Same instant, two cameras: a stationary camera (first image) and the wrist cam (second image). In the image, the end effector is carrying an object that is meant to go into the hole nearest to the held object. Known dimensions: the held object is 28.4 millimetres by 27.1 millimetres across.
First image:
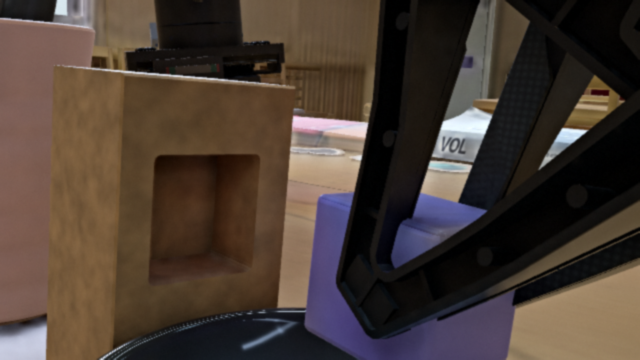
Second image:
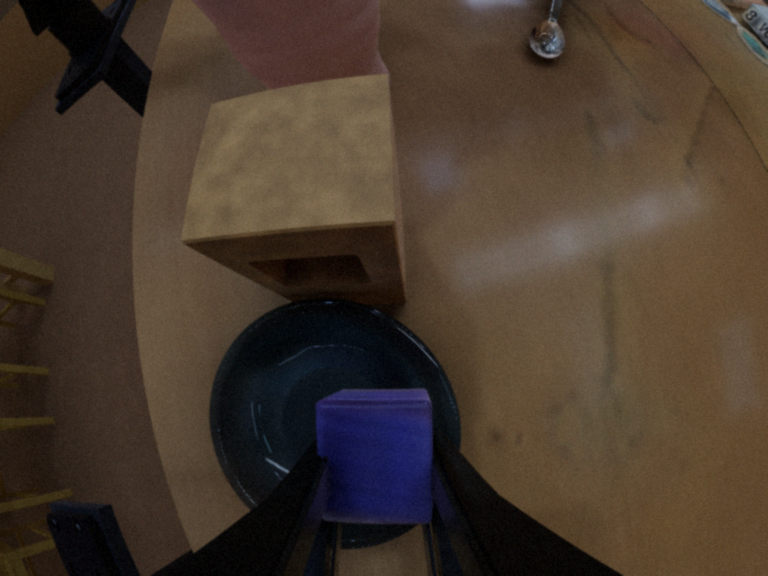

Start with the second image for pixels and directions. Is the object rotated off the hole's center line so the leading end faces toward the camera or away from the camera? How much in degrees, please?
1 degree toward
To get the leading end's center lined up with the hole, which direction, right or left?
Left
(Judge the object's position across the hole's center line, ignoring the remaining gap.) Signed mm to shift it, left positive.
16.6 mm
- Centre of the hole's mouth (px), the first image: (207,217)
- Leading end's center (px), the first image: (356,255)
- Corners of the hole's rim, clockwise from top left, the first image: (154,154), (260,154), (251,271), (147,287)
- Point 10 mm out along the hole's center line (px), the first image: (231,227)
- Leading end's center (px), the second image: (378,394)
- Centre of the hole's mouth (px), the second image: (315,273)
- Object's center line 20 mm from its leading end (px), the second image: (379,465)
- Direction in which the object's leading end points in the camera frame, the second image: [-0.02, -0.98, 0.19]
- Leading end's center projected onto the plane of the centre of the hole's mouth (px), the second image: (375,272)
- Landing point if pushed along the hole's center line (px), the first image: (263,221)
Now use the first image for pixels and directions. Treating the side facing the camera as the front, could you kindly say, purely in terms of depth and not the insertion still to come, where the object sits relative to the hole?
Behind it
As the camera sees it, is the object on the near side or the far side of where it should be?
the far side
